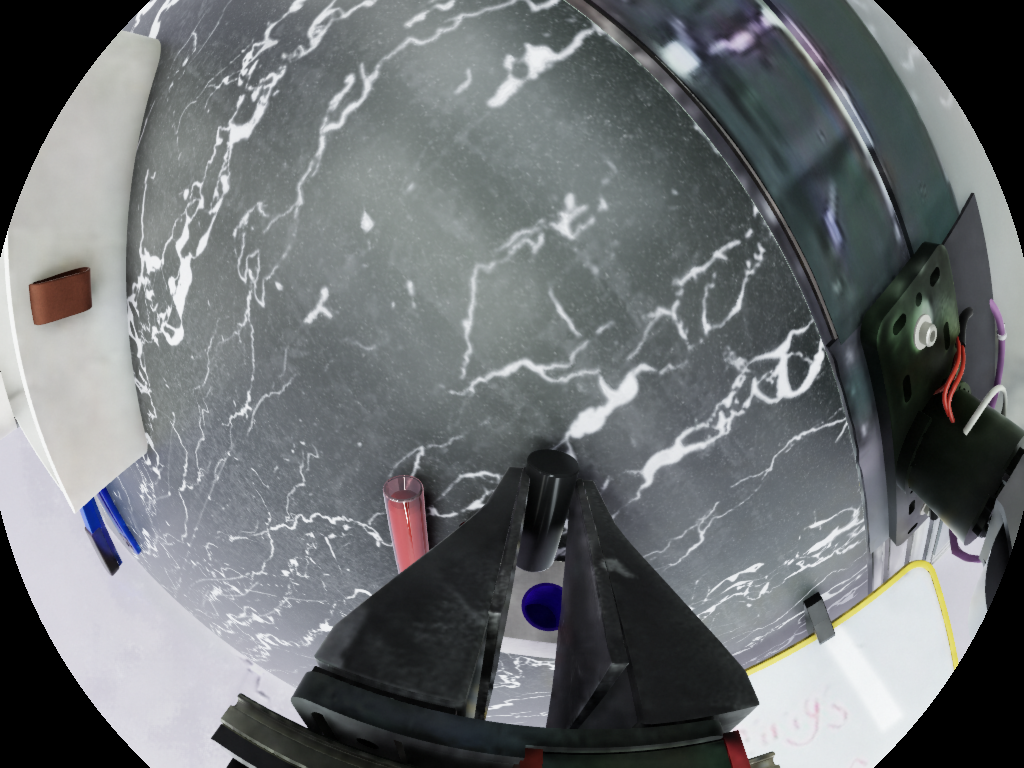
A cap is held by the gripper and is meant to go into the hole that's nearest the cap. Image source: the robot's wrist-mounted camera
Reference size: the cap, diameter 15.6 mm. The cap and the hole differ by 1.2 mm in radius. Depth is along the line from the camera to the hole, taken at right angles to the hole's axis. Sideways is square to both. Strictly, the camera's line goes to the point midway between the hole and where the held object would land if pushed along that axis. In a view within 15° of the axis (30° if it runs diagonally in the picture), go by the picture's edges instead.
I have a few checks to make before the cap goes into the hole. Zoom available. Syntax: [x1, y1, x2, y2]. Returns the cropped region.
[350, 410, 620, 680]
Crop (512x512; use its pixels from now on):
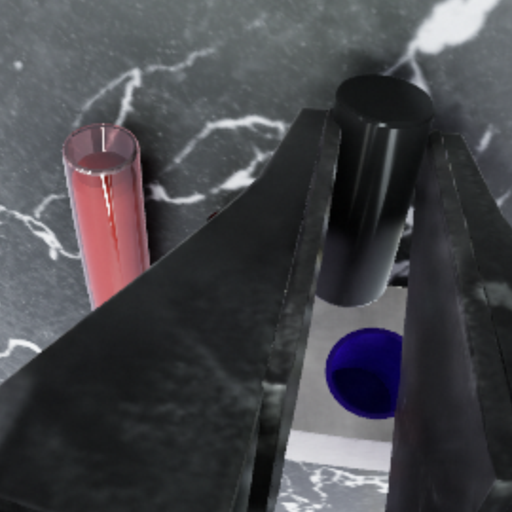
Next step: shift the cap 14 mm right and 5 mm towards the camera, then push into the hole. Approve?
No. Swing the cap's rear end 9 degrees right and 17 degrees towards the camera, pivoting on its leading end. Then make that move, and guide it straight in.
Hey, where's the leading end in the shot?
(344, 278)
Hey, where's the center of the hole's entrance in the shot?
(375, 372)
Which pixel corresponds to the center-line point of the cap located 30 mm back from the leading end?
(375, 147)
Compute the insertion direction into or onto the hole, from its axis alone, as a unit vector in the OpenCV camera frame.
[-0.14, 0.79, 0.60]
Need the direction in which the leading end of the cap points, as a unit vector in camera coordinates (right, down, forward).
[-0.14, 0.94, 0.31]
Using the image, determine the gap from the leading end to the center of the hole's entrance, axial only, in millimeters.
21 mm
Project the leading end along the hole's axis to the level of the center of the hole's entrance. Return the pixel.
(325, 319)
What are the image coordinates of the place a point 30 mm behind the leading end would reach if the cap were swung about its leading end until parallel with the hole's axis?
(380, 192)
